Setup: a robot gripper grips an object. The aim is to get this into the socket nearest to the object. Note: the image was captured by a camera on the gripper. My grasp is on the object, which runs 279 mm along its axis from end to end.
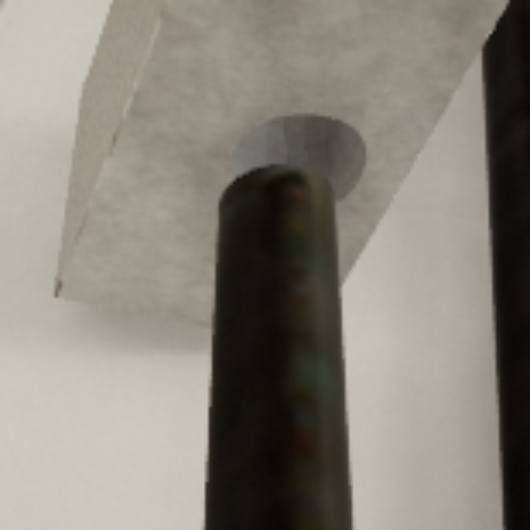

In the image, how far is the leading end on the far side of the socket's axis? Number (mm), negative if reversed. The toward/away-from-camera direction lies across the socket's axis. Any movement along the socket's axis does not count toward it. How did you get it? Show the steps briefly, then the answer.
Leading end at (278, 209), socket at (300, 163)
Gap along the axis ≈ 15.7 mm
Pushed straight in, it lands at (277, 139)
Its miss has a component of 25.3 px closer to the camera
Scale that way ≈ 4.52 px/mm
Offset = 25.3 / 4.52 = 5.6 mm
=> -5.6

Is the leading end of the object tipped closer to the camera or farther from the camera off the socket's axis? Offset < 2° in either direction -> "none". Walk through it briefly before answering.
If it were straight, the object would be seen about 46° from end-on
It's seen about 40° from end-on
Its tail end leans 46 - 40 = 6° closer to the camera, so its leading end points farther from the camera
=> Farther

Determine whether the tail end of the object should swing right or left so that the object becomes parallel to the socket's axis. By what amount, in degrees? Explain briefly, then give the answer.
Leading end at (278, 209)
30 mm back along its center line: (279, 354)
If it were straight, that would be at (283, 368)
The difference has a component of 2.7 px left
At about 7.46 px/mm, that's 2.7 / 7.46 = 0.4 mm
Its tail end leans asin(0.4 / 30) = 1° that way, so its leading end points right
=> 1° right

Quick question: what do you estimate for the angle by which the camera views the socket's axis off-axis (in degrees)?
44

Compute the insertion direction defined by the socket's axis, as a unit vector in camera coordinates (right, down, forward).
[-0.07, -0.69, 0.72]
